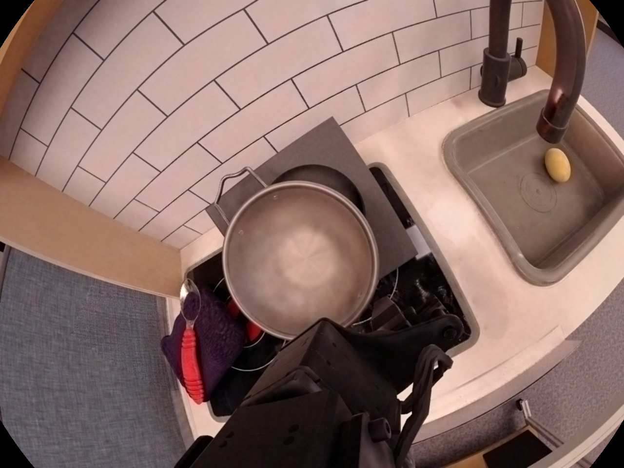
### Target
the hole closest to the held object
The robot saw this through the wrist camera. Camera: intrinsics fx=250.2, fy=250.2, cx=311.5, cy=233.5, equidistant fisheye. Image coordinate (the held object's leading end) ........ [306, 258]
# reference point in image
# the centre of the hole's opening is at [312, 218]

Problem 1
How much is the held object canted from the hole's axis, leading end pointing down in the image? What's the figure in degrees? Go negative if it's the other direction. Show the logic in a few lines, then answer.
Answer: Leading end at [306, 258]
30 mm back along its center line: [293, 265]
If it were straight, that would be at [303, 274]
The difference has a component of 8.4 px up in the image
At about 1.58 px/mm, that's 8.4 / 1.58 = 5.3 mm
Its back end leans asin(5.3 / 30) = 10° that way, so its leading end points down in the image
So: 10
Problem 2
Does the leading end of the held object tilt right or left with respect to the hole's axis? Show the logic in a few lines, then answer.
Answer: Leading end at [306, 258]
30 mm back along its center line: [293, 265]
If it were straight, that would be at [303, 274]
The difference has a component of 9.7 px left
At about 1.7 px/mm, that's 9.7 / 1.7 = 5.7 mm
Its back end leans asin(5.7 / 30) = 11° that way, so its leading end points right
So: Right
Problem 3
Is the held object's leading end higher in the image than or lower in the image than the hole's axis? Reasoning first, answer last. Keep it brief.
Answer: Leading end at [306, 258], hole at [312, 218]
Gap along the axis ≈ 10.6 mm
Pushed straight in, it lands at [306, 253]
Its miss has a component of 35.2 px down in the image
Scale that way ≈ 1.33 px/mm
Offset = 35.2 / 1.33 = 26.5 mm
So: Lower
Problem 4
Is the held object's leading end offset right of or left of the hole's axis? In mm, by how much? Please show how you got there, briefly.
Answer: Leading end at [306, 258], hole at [312, 218]
Gap along the axis ≈ 10.6 mm
Pushed straight in, it lands at [306, 253]
Its miss has a component of 5.6 px left
Scale that way ≈ 1.37 px/mm
Offset = 5.6 / 1.37 = 4.1 mm
So: 4.1 mm left
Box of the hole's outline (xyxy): [260, 164, 365, 268]
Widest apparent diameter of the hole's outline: 106 px
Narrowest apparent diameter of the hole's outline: 104 px
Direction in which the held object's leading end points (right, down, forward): [0.22, -0.05, 0.97]
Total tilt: 15°
